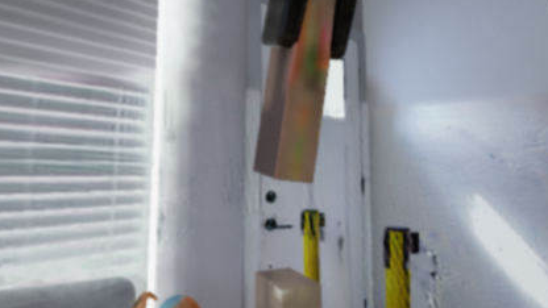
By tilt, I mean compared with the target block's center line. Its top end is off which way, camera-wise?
Toward the camera.
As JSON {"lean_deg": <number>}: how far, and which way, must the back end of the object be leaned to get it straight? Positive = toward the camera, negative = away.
{"lean_deg": -4}
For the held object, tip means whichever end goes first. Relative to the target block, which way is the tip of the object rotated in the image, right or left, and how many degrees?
Left, 9 degrees
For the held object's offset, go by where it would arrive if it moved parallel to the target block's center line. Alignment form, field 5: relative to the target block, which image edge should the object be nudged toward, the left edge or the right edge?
Right edge
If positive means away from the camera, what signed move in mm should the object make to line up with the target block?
-3 mm
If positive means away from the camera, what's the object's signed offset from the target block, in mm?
+3 mm
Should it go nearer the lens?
Yes
